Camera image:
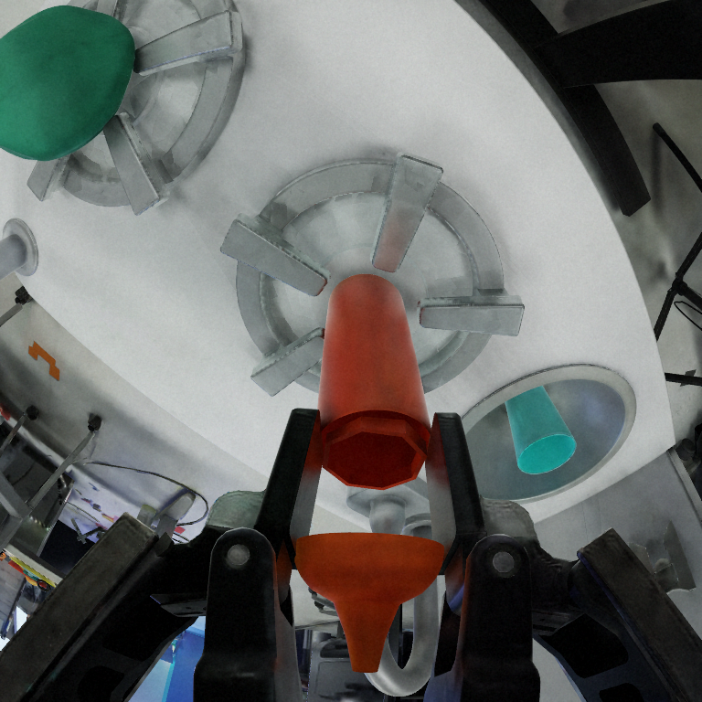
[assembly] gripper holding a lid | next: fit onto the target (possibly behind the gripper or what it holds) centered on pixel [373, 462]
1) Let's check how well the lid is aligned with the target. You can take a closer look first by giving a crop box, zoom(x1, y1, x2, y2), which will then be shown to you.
zoom(130, 272, 560, 702)
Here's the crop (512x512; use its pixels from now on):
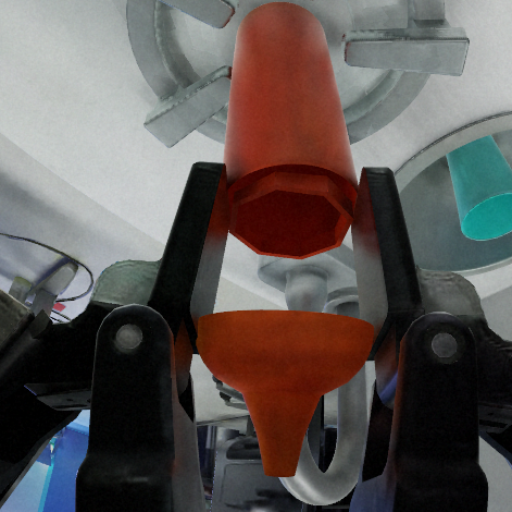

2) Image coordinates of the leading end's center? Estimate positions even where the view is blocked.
(284, 331)

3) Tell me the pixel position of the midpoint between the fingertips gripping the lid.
(291, 192)

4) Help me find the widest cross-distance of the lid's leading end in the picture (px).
181 px

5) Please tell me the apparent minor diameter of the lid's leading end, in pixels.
41 px

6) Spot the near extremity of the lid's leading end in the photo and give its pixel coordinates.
(285, 306)

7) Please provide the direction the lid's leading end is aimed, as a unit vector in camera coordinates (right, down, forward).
[0.09, -0.70, 0.71]

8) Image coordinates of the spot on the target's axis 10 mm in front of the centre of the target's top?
(288, 263)

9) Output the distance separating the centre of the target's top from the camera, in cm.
10.0 cm

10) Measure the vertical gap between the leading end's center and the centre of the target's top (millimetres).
26 mm

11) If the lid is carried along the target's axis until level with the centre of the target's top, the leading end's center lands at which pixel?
(289, 226)

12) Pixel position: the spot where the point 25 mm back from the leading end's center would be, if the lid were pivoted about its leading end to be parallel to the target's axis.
(276, 454)

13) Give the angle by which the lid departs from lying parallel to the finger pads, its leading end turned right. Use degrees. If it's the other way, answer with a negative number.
1

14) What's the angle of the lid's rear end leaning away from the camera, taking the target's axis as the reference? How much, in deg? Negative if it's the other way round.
9

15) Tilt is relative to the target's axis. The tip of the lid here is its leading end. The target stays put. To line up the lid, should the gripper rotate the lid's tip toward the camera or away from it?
Rotate the tip 9° away from the camera.

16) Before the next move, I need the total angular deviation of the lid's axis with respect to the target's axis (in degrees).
9°
